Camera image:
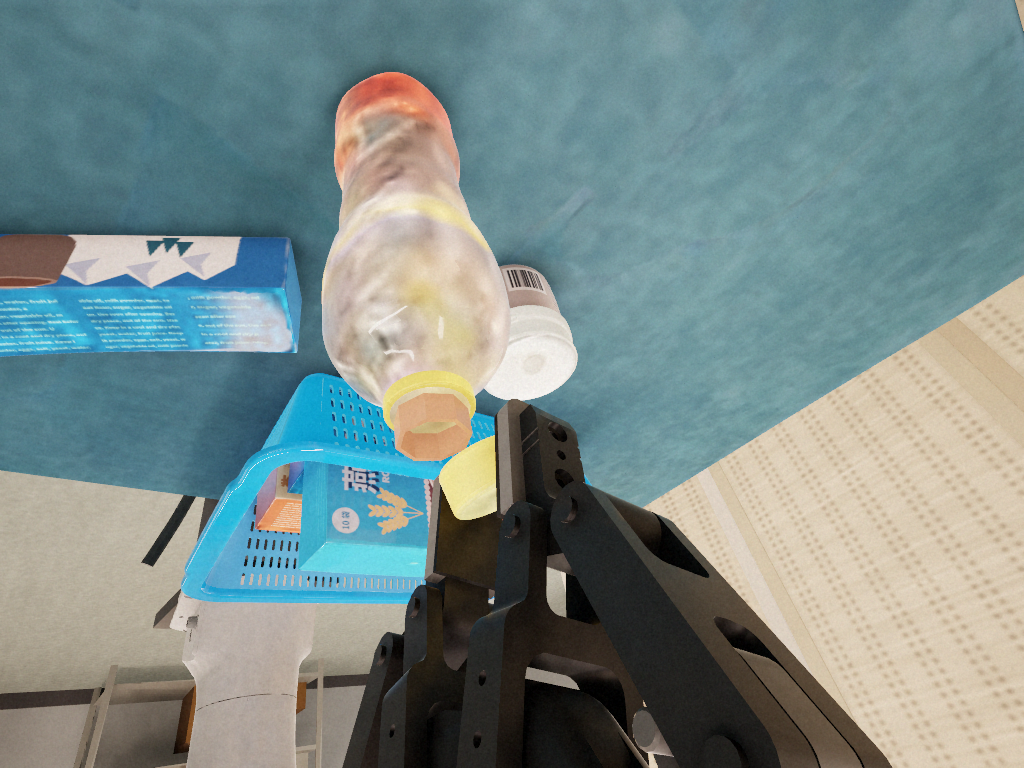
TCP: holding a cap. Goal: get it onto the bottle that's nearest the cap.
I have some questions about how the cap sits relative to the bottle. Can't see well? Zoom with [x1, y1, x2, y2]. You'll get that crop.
[290, 260, 590, 560]
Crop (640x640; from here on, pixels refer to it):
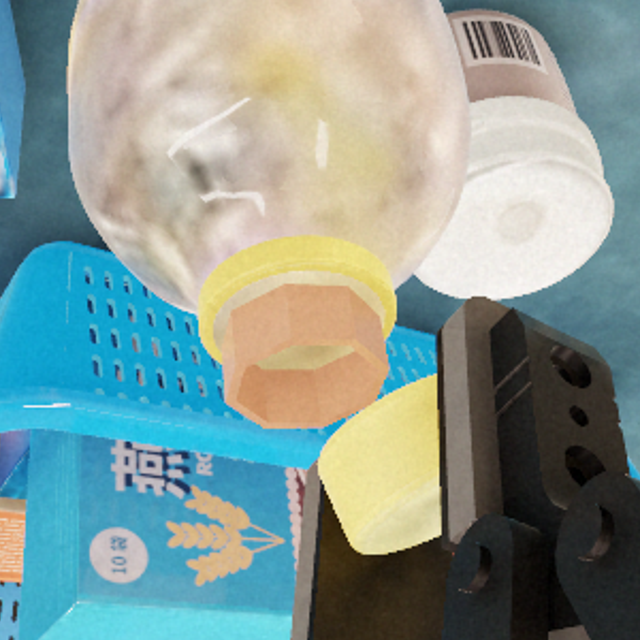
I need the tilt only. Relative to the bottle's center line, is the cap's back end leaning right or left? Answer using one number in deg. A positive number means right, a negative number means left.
+15
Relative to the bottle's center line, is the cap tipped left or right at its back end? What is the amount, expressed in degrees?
Right, 15 degrees
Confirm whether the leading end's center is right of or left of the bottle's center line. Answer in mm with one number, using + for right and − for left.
+13.6
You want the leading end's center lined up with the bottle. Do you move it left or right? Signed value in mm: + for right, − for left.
-13.6
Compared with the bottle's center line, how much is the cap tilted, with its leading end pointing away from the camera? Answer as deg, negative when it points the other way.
-11
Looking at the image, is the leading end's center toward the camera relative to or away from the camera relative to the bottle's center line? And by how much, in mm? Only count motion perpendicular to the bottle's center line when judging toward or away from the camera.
Toward, 0.6 mm
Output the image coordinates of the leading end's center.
[410, 419]
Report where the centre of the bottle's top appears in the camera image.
[308, 385]
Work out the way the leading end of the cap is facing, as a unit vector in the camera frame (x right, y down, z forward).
[-0.45, -0.80, 0.41]
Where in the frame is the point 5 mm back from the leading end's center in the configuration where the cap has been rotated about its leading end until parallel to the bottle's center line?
[416, 449]
